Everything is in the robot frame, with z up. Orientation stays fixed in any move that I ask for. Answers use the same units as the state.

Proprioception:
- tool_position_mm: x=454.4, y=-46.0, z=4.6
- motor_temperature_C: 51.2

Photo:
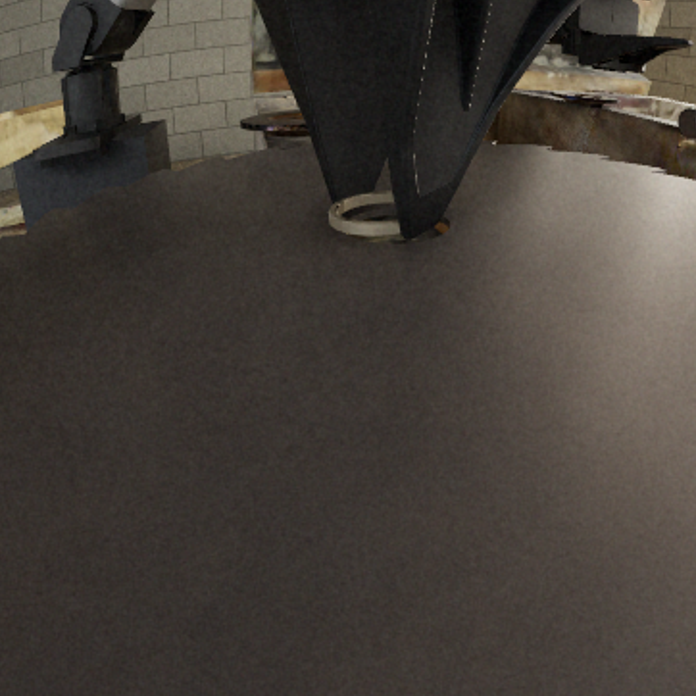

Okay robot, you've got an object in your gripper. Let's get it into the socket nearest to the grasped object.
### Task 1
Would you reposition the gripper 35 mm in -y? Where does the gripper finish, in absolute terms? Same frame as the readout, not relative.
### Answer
x=454.4, y=-81.0, z=4.6
